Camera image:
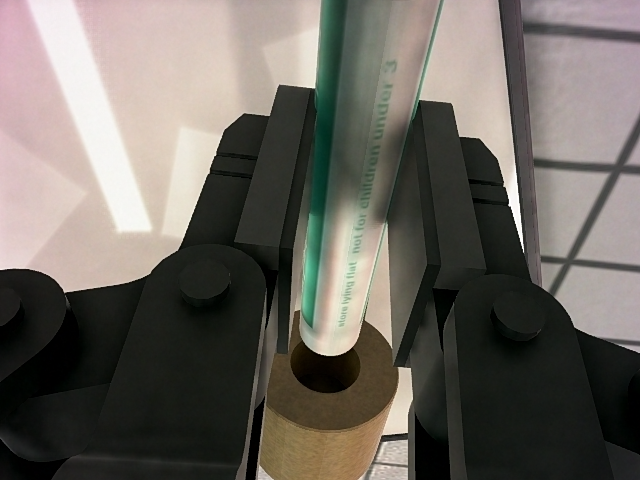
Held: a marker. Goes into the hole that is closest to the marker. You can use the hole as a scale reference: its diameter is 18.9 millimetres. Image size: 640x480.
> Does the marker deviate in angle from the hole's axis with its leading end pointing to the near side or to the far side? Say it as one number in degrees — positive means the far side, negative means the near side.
10
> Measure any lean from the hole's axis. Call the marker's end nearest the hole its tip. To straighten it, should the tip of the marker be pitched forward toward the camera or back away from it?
The tip should be pitched forward toward the camera.
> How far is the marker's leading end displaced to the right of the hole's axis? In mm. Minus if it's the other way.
-0.5
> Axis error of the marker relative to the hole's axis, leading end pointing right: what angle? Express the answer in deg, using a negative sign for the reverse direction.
0
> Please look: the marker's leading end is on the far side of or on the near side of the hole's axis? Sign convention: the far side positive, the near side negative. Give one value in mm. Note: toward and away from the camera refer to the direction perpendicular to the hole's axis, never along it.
-0.3
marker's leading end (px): (329, 330)
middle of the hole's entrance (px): (325, 362)
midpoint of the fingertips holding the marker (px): (356, 167)
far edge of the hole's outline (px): (330, 335)
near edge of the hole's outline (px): (320, 392)
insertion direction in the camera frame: [-0.10, 0.75, 0.65]
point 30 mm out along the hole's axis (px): (339, 284)
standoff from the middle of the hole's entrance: 13.5 mm
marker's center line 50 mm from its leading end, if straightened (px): (357, 161)
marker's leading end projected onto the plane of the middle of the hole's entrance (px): (323, 363)
